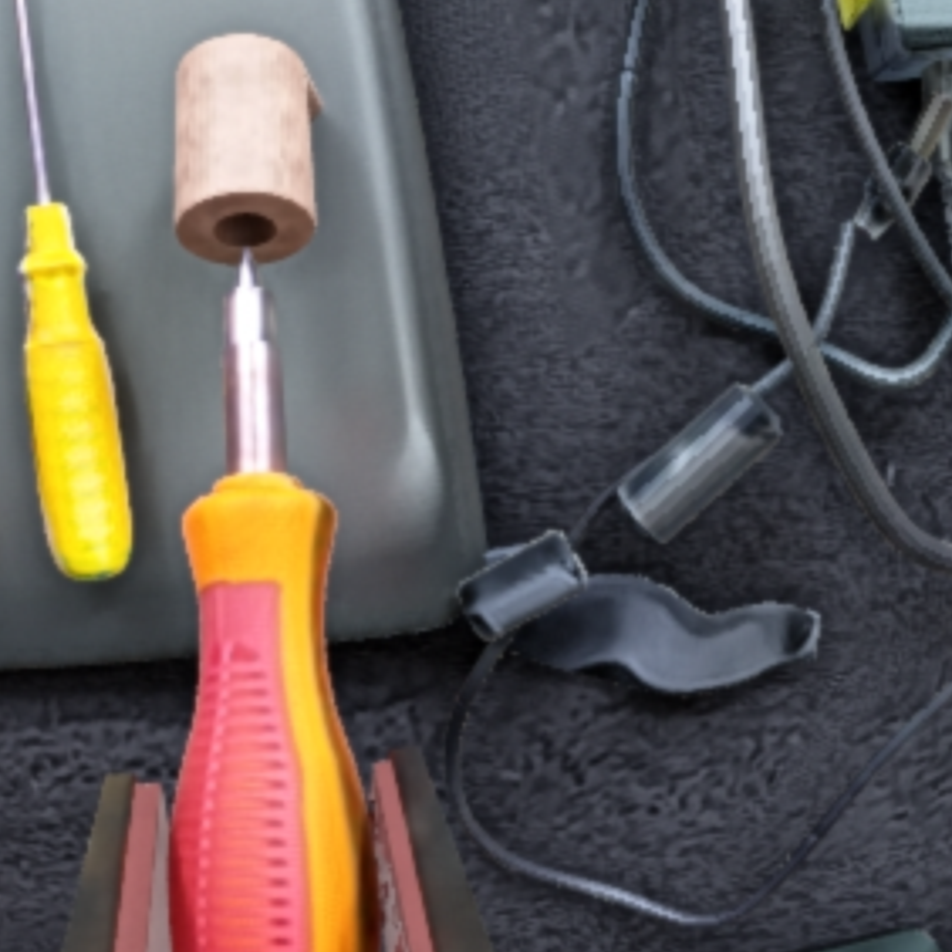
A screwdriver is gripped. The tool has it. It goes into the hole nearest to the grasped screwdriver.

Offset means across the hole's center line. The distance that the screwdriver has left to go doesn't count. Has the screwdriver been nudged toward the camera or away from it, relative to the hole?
Toward it
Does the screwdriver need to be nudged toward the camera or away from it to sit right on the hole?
Away from it
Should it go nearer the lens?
No
